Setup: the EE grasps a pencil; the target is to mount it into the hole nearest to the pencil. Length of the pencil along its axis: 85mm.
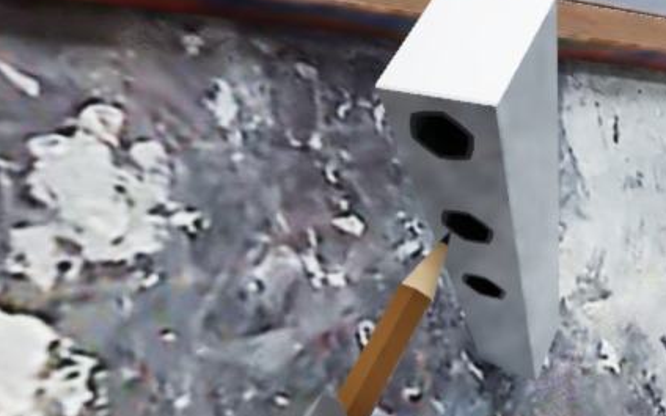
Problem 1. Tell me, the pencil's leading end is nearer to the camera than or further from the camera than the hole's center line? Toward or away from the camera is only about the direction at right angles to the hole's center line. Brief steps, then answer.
Leading end at (452, 227), hole at (466, 227)
Gap along the axis ≈ 6.1 mm
Pushed straight in, it lands at (465, 203)
Its miss has a component of 21.3 px nearer to the camera
Scale that way ≈ 2.25 px/mm
Offset = 21.3 / 2.25 = 9.5 mm
So: nearer
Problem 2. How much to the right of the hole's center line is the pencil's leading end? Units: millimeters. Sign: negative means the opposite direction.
-2.5
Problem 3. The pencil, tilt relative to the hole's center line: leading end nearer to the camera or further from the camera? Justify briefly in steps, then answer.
If it were straight, the pencil would be seen about 64° from end-on
It's seen about 70° from end-on
Its rear end leans 70 - 64 = 6° further from the camera, so its leading end points nearer to the camera
So: nearer
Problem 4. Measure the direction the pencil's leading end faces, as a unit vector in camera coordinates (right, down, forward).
[0.50, -0.83, 0.25]
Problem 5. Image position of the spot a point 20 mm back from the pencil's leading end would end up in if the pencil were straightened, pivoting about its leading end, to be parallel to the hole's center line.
(406, 315)
